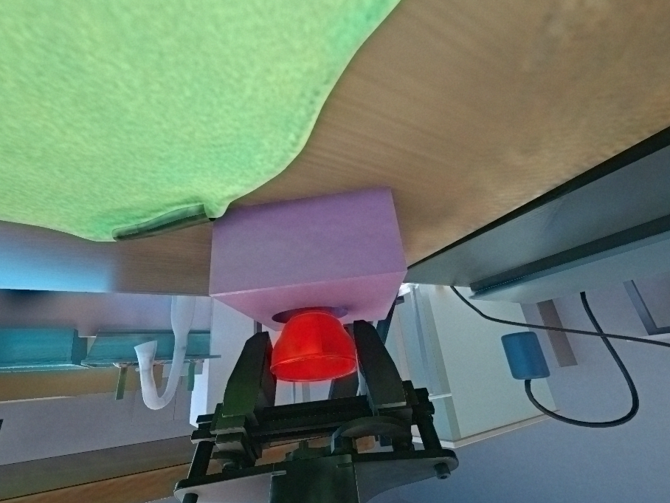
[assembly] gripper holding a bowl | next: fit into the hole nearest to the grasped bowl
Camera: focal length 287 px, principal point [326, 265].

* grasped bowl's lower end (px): [311, 319]
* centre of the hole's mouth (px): [310, 316]
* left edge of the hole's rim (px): [271, 319]
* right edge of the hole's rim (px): [348, 313]
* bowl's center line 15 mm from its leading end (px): [313, 345]
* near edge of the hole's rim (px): [309, 307]
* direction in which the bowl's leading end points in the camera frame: [-0.09, -0.82, 0.57]
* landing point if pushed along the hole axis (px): [311, 314]
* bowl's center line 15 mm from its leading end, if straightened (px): [313, 346]
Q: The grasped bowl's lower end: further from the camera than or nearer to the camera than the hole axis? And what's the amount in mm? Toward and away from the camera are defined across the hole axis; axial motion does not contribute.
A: Hard to tell from this view: probably between 10.0 mm nearer and 2.0 mm further. A closer look or another angle would help.
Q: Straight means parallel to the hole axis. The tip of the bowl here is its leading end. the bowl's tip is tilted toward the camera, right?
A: no
